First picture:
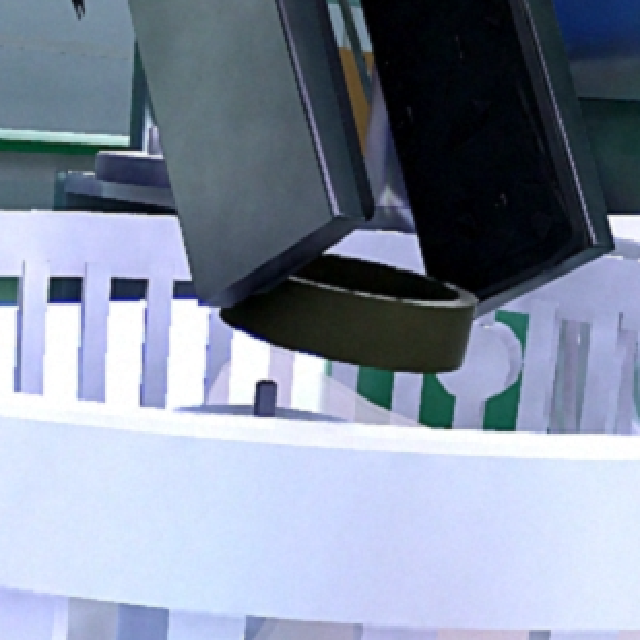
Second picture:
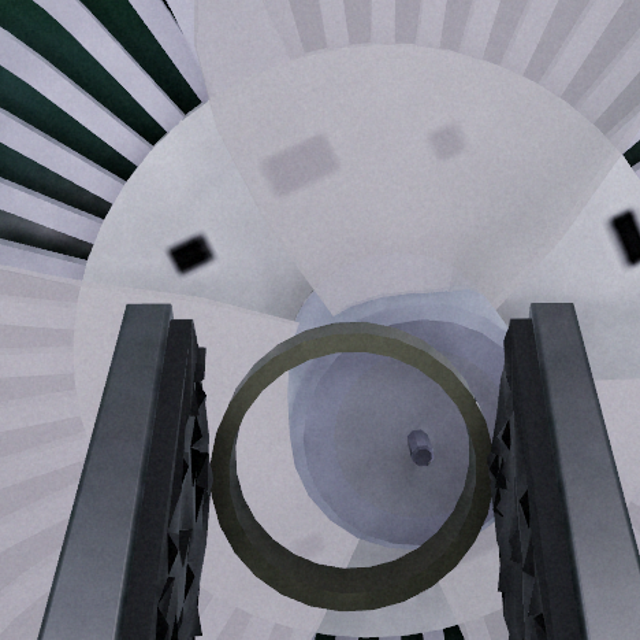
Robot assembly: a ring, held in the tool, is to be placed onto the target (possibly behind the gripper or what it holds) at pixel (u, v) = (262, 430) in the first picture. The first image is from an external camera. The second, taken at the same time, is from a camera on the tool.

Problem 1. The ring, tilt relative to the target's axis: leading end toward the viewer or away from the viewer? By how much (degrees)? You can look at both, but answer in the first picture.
away, 2°
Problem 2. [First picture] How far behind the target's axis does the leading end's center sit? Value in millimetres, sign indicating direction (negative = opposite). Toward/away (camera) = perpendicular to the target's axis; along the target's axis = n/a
4.1
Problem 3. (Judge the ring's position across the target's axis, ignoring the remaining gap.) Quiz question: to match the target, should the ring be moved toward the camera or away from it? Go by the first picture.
Toward it
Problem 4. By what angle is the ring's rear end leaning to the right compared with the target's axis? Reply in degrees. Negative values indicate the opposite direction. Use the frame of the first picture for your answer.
7
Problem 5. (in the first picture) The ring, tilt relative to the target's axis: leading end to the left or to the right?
left
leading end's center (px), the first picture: (340, 336)
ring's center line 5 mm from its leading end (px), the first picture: (349, 294)
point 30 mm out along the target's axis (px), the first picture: (282, 165)
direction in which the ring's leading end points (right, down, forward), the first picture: [-0.18, 0.96, 0.20]
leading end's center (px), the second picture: (353, 454)
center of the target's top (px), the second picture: (422, 434)
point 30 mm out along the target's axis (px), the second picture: (461, 546)
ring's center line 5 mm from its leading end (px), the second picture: (353, 467)
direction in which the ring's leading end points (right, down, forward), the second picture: [-0.08, -0.09, 0.99]
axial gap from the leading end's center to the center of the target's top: 10.9 mm
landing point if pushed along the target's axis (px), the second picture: (347, 420)
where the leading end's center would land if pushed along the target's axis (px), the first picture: (332, 428)
